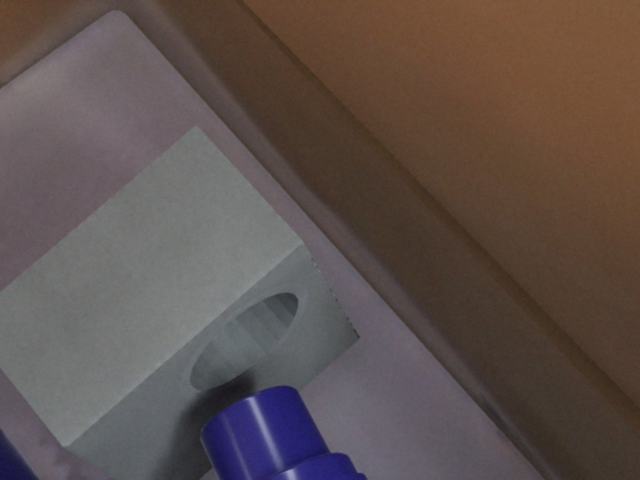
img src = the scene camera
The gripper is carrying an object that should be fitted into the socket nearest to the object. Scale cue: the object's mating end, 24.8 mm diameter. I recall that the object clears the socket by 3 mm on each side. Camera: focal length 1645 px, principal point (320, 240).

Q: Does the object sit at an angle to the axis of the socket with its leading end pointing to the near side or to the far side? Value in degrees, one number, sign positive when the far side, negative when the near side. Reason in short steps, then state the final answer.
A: Leading end at (247, 410)
10 mm back along its center line: (266, 449)
If it were straight, that would be at (274, 443)
The difference has a component of 0.7 px to the far side
At about 1.32 px/mm, that's 0.7 / 1.32 = 0.5 mm
Its rear end leans asin(0.5 / 10) = 3° that way, so its leading end points to the near side
Final answer: -3
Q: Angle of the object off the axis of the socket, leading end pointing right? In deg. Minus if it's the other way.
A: 14
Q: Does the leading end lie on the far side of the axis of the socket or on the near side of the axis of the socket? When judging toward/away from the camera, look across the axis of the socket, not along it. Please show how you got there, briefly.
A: Leading end at (247, 410), socket at (244, 341)
Gap along the axis ≈ 10.8 mm
Pushed straight in, it lands at (217, 376)
Its miss has a component of 8.5 px to the far side
Scale that way ≈ 1.52 px/mm
Offset = 8.5 / 1.52 = 5.6 mm
Final answer: Far side
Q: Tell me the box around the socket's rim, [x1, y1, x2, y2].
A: [189, 292, 298, 390]
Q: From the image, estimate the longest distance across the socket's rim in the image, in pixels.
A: 138 px
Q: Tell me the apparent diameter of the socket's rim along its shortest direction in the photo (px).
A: 48 px
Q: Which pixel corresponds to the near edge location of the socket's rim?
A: (229, 322)
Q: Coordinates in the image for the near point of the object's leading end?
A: (236, 400)
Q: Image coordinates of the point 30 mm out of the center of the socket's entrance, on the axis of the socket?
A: (329, 439)
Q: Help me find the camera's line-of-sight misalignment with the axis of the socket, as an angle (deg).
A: 70°
